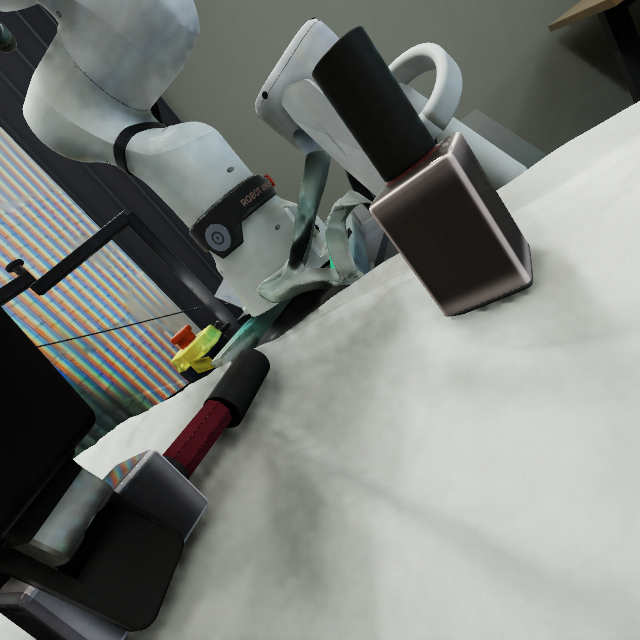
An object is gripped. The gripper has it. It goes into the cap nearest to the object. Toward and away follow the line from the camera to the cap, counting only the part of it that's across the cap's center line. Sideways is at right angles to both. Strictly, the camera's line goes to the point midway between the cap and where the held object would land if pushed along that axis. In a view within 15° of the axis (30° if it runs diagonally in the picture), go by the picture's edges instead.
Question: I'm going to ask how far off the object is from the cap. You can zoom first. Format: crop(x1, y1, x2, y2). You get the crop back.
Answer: crop(110, 370, 250, 510)
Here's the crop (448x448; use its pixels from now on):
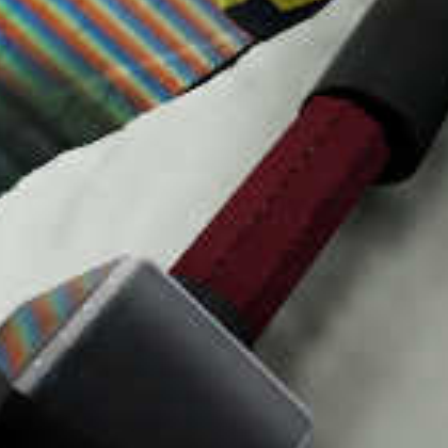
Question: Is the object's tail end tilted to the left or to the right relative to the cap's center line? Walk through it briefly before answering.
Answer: Leading end at (345, 134)
30 mm back along its center line: (191, 331)
If it were straight, that would be at (216, 335)
The difference has a component of 23.8 px to the left
At about 9.61 px/mm, that's 23.8 / 9.61 = 2.5 mm
Its tail end leans asin(2.5 / 30) = 5° that way, so its leading end points to the right
Answer: Left
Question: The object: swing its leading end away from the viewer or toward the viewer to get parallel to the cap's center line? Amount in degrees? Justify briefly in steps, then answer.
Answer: Leading end at (345, 134)
30 mm back along its center line: (191, 331)
If it were straight, that would be at (216, 335)
The difference has a component of 11.3 px away from the viewer
At about 5.23 px/mm, that's 11.3 / 5.23 = 2.2 mm
Its tail end leans asin(2.2 / 30) = 4° that way, so its leading end points toward the viewer
Answer: Away, 4°
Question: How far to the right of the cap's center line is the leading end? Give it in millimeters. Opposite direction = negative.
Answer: -1.7
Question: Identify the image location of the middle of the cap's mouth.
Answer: (359, 138)
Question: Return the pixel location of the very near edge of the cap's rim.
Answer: (379, 105)
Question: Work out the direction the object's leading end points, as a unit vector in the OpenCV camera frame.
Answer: [0.33, -0.50, 0.80]
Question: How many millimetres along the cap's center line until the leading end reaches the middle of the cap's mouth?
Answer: 1.5 mm
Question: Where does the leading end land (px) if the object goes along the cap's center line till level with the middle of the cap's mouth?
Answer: (350, 125)
